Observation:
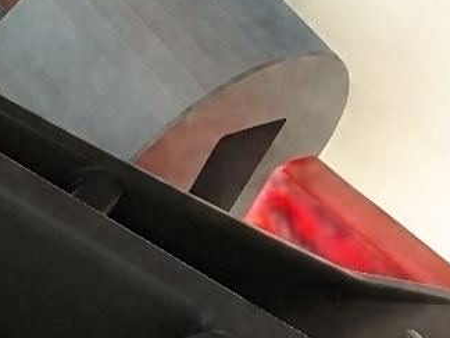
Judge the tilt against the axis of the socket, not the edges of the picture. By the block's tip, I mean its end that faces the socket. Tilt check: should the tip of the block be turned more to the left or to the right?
right
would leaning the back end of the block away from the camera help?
no
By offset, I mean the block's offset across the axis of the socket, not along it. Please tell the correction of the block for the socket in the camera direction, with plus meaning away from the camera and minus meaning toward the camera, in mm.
-3 mm
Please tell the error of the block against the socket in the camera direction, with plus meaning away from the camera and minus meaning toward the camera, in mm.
+3 mm
